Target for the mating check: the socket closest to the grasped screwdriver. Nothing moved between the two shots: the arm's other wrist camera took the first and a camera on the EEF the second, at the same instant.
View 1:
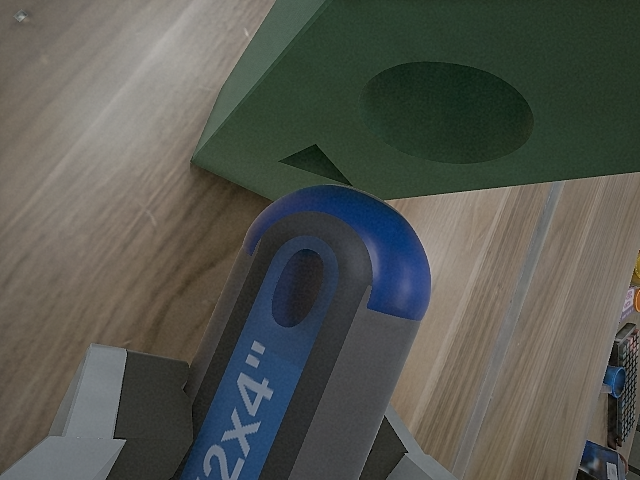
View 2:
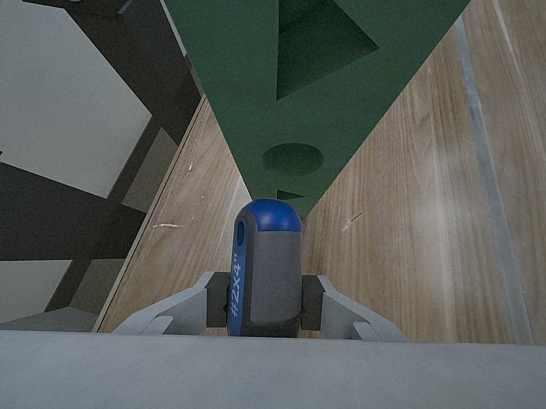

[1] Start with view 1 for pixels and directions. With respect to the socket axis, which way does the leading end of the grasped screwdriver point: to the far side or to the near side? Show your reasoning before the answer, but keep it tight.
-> Leading end at (364, 198)
30 mm back along its center line: (300, 352)
If it were straight, that would be at (310, 360)
The difference has a component of 3.3 px to the far side
At about 1.19 px/mm, that's 3.3 / 1.19 = 2.8 mm
Its tail end leans asin(2.8 / 30) = 5° that way, so its leading end points to the near side
Answer: near side
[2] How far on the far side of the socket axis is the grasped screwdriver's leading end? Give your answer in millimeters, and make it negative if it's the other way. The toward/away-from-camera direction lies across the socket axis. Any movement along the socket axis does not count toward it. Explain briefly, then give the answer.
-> View 1: leading end at (364, 198), socket at (437, 123)
View 2: leading end at (269, 199), socket at (291, 163)
Let g be the gap along the axis, d the offset away from view 1's camera, and s the offset to the right in view 1
s ≈ -8.9 mm
In view 1 it looks 14.9 mm out along the axis: 0.85 g + 0.52 d + 0.04 s = 14.9
In view 2 it looks -11.4 mm across the axis (right is positive): 0.53 d + 0.84 s = -11.4
Solving: g = 22.5 mm, d = -7.4 mm
Answer: -7.4
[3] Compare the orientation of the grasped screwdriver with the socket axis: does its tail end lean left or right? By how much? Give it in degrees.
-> 4° left
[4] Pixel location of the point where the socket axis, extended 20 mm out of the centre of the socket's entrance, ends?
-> (410, 211)
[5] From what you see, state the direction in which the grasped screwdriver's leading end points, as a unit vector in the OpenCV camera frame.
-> [0.39, -0.92, 0.04]
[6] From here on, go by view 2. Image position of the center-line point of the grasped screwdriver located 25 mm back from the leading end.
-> (267, 249)
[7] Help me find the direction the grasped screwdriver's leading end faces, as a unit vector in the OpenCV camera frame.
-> [0.04, -0.98, 0.18]
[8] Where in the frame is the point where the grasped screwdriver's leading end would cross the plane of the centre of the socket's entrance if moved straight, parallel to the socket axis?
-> (271, 162)
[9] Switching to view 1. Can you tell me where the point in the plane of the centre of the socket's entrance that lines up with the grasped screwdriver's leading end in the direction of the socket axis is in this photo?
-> (400, 91)
